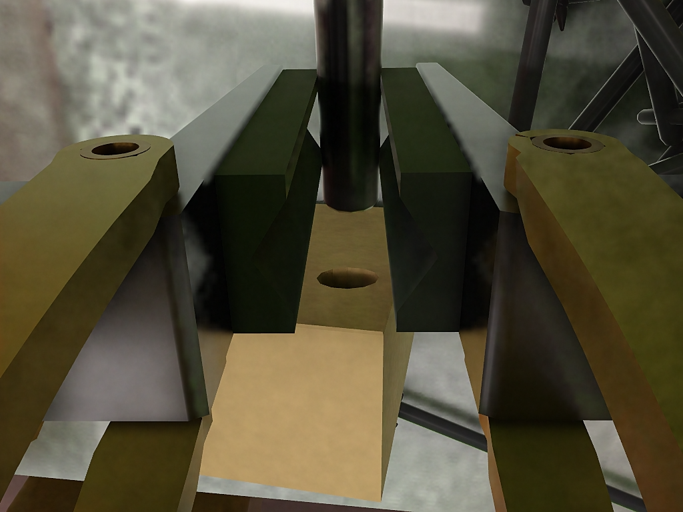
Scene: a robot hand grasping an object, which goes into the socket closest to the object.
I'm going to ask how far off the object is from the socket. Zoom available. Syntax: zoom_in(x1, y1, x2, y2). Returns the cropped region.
zoom_in(140, 0, 520, 380)
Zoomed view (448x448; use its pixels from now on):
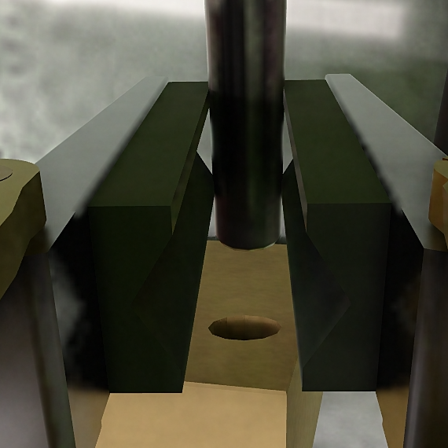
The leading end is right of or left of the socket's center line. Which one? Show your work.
Leading end at [248, 239], socket at [244, 327]
Gap along the axis ≈ 17.9 mm
Pushed straight in, it lands at [249, 323]
Its miss has a component of 4.4 px right
Scale that way ≈ 4.95 px/mm
Offset = 4.4 / 4.95 = 0.9 mm
So: right
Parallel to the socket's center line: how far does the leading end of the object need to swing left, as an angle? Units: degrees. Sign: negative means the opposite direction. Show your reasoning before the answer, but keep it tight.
Leading end at [248, 239]
30 mm back along its center line: [246, 89]
If it were straight, that would be at [246, 77]
The difference has a component of 0.3 px left
At about 5.84 px/mm, that's 0.3 / 5.84 = 0.1 mm
Its tail end leans asin(0.1 / 30) = 0° that way
So: 0
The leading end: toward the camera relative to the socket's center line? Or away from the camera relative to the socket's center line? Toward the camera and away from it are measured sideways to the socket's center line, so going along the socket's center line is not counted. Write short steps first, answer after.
Leading end at [248, 239], socket at [244, 327]
Gap along the axis ≈ 17.9 mm
Pushed straight in, it lands at [249, 323]
Its miss has a component of 3.7 px away from the camera
Scale that way ≈ 2.15 px/mm
Offset = 3.7 / 2.15 = 1.7 mm
So: away
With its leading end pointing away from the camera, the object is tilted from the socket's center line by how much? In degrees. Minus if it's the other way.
15
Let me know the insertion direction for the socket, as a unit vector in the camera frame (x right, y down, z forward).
[0.02, 0.91, 0.40]
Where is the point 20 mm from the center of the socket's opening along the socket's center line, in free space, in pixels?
[243, 232]
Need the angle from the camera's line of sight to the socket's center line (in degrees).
64
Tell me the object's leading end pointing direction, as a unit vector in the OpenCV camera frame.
[0.02, 0.78, 0.62]
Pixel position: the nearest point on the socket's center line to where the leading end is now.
[243, 242]
